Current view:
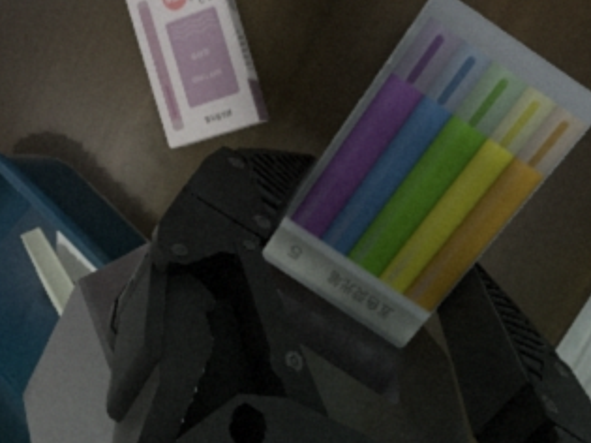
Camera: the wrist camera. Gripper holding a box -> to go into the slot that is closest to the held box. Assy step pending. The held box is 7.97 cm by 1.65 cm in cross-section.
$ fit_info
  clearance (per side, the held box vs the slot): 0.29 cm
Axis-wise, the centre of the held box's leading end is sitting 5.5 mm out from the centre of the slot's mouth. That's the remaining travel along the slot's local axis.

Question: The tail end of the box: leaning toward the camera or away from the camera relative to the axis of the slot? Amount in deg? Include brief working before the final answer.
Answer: If it were straight, the box would be seen about 62° from end-on
It's seen about 59° from end-on
Its tail end leans 62 - 59 = 3° toward the camera, so its leading end points away from the camera
So: 3 degrees toward

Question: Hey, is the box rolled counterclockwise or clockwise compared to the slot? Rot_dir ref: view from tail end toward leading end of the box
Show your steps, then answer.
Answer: Across its leading end, its midline runs from [261, 247] to [399, 339]
Matched to the slot, that would run from [264, 243] to [399, 346]
So it's rolled about 7° counterclockwise
So: counterclockwise

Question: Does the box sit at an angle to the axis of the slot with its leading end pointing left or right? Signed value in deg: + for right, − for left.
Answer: -6

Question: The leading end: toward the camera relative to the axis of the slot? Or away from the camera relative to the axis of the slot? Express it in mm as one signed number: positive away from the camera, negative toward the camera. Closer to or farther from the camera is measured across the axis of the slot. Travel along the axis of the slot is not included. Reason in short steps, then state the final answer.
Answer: Leading end at [330, 293], slot at [306, 326]
Gap along the axis ≈ 5.5 mm
Pushed straight in, it lands at [325, 303]
Its miss has a component of 29.4 px away from the camera
Scale that way ≈ 1.3 px/mm
Offset = 29.4 / 1.3 = 22.6 mm
So: +22.6
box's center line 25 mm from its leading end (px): [360, 254]
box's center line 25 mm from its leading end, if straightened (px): [356, 249]
